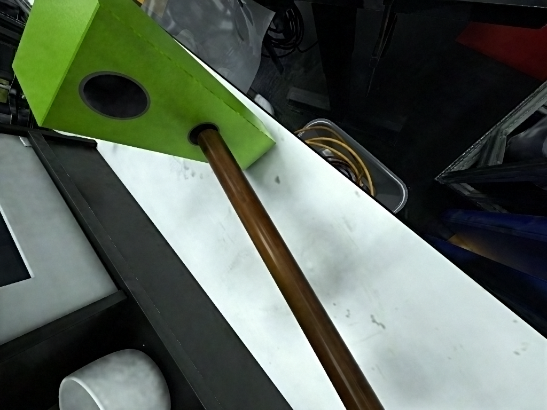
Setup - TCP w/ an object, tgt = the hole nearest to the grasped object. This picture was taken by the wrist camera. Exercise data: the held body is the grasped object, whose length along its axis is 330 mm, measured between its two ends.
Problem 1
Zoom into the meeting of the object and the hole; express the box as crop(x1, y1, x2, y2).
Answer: crop(170, 110, 270, 210)
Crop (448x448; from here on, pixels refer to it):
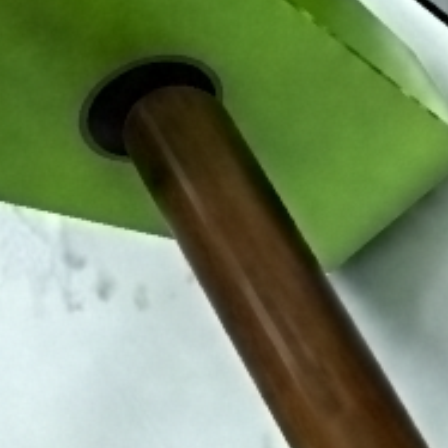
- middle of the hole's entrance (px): [154, 112]
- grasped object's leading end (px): [173, 124]
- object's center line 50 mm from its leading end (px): [317, 373]
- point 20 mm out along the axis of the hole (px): [217, 216]
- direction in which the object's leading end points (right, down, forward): [-0.51, -0.79, 0.35]
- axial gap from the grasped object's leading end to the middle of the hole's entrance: 3 mm
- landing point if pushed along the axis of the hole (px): [163, 107]
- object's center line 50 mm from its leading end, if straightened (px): [338, 396]
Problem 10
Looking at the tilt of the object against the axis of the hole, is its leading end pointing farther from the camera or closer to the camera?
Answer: farther
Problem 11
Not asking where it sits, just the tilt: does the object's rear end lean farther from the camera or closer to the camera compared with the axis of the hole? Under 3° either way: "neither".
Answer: closer
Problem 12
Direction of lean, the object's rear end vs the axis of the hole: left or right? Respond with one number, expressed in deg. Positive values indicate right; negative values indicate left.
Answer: -1
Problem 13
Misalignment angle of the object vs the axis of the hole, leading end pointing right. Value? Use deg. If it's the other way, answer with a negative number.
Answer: 1
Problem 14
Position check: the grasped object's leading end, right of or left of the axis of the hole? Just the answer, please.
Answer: right
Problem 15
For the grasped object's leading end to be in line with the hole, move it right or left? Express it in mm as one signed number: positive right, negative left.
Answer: -2
